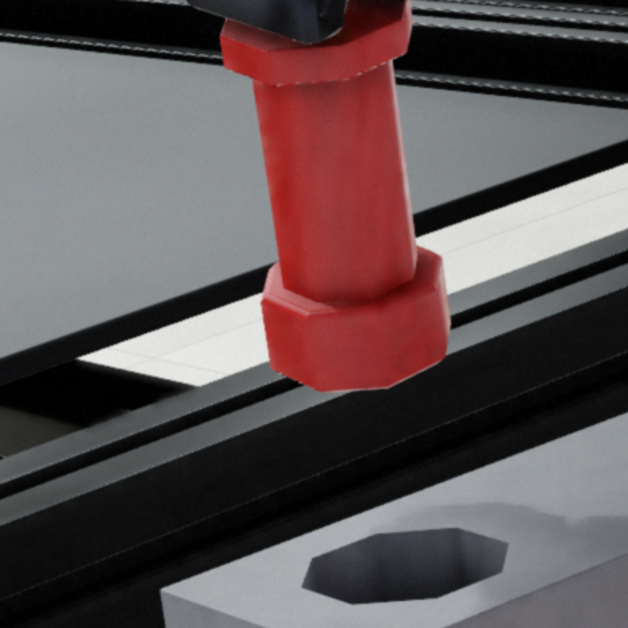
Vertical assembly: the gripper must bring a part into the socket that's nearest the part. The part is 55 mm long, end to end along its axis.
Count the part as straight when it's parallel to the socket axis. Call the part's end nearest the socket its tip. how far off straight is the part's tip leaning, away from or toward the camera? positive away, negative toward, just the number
+11°
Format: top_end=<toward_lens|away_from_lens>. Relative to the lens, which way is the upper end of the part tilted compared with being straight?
top_end=toward_lens
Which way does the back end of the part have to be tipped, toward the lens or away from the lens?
Away from the lens
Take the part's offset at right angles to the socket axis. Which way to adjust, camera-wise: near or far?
Near.
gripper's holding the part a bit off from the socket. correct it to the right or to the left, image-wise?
to the right
